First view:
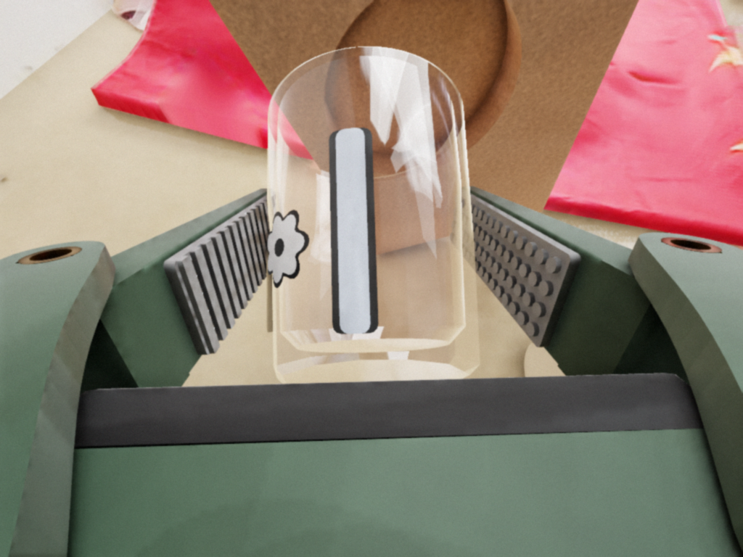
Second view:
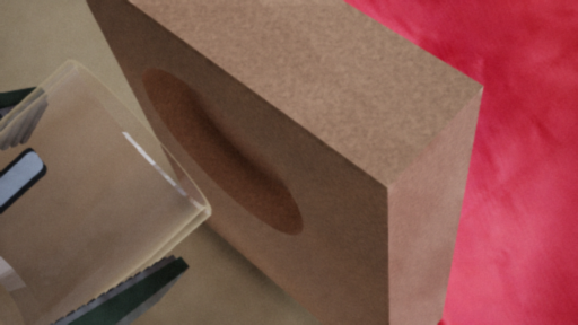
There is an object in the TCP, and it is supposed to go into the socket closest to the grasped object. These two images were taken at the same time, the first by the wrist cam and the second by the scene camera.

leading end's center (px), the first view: (366, 134)
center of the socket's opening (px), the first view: (419, 105)
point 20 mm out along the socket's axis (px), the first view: (430, 141)
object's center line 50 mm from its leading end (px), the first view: (370, 265)
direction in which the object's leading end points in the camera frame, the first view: [-0.03, -0.99, 0.15]
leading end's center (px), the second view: (144, 136)
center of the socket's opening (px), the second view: (220, 154)
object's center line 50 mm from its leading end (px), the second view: (30, 236)
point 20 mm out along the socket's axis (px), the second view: (177, 195)
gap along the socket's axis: 13.2 mm
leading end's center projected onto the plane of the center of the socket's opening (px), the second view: (173, 110)
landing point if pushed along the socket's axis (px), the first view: (362, 110)
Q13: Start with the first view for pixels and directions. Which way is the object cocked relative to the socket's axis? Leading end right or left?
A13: right
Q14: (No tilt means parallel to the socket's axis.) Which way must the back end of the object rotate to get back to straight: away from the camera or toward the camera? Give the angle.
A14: Toward the camera, 12.9°
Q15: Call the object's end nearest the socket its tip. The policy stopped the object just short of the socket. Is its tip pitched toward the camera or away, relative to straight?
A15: Its tip is pitched toward the camera.
